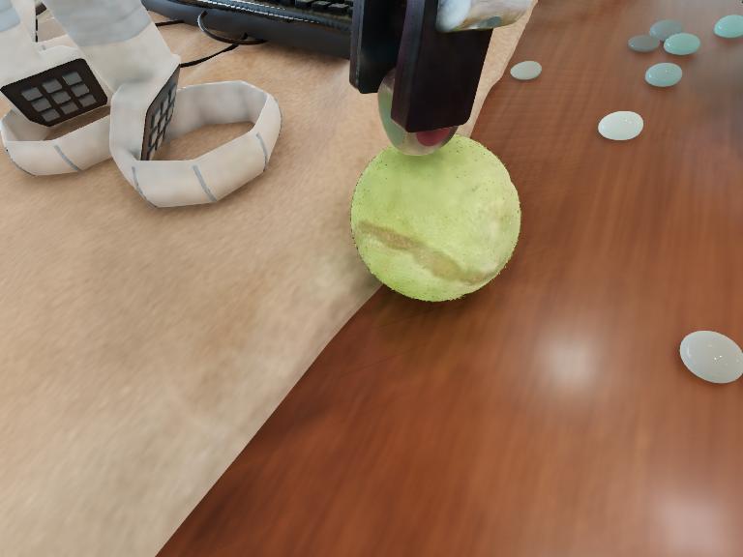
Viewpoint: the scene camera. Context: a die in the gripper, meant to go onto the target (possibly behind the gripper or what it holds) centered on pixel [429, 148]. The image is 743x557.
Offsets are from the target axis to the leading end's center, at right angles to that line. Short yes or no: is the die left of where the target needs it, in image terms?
Yes
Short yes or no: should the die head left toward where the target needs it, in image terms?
No
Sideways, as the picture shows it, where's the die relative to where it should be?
Too far left
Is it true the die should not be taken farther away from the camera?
No
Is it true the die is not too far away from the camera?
Yes
